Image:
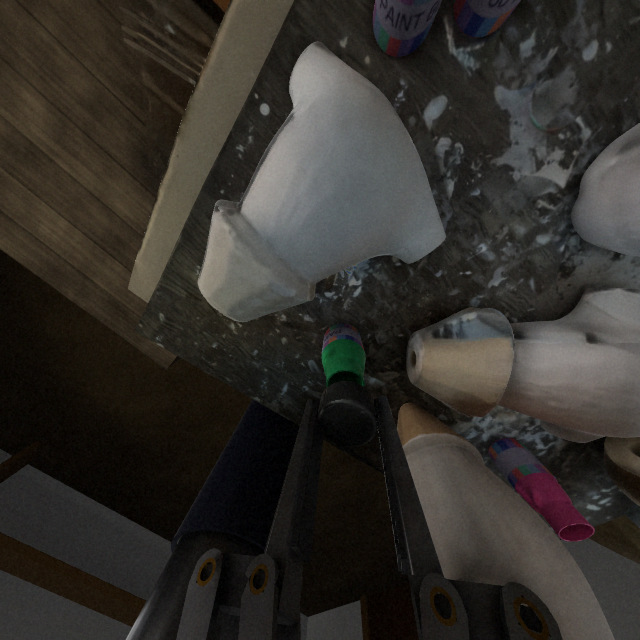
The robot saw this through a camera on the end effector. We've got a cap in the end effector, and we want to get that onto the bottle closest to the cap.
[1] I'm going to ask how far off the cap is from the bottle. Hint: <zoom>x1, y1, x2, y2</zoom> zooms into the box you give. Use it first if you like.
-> <zoom>320, 340, 420, 440</zoom>
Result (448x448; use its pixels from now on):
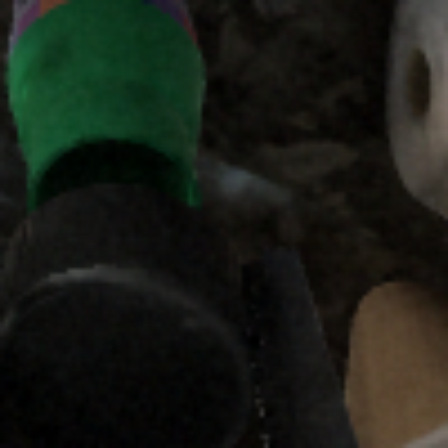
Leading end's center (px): (123, 285)
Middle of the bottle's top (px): (113, 206)
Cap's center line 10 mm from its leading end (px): (120, 338)
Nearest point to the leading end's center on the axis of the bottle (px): (118, 273)
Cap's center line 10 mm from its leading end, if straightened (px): (127, 339)
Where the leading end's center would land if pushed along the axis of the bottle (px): (118, 218)

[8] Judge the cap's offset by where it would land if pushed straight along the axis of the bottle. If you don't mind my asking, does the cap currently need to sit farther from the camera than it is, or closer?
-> closer

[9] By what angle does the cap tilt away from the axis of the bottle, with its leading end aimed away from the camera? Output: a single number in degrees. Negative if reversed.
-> 1
